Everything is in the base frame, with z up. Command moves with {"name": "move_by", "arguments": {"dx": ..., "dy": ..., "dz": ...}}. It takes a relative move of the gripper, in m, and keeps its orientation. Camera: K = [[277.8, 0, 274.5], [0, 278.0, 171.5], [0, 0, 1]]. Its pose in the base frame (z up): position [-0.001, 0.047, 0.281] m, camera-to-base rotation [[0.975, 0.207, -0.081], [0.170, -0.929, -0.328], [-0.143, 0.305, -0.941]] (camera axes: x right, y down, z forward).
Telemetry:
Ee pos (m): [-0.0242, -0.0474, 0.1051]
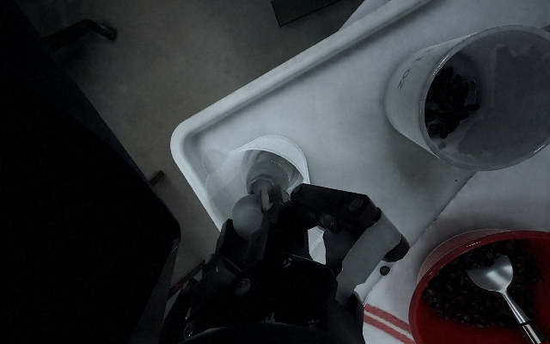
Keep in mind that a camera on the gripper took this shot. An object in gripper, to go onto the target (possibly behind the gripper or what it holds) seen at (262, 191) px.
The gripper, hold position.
{"name": "move_by", "arguments": {"dx": 0.0000, "dy": 0.0000, "dz": 0.0000}}
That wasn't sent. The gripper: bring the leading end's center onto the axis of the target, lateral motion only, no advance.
{"name": "move_by", "arguments": {"dx": -0.0011, "dy": 0.0043, "dz": 0.0000}}
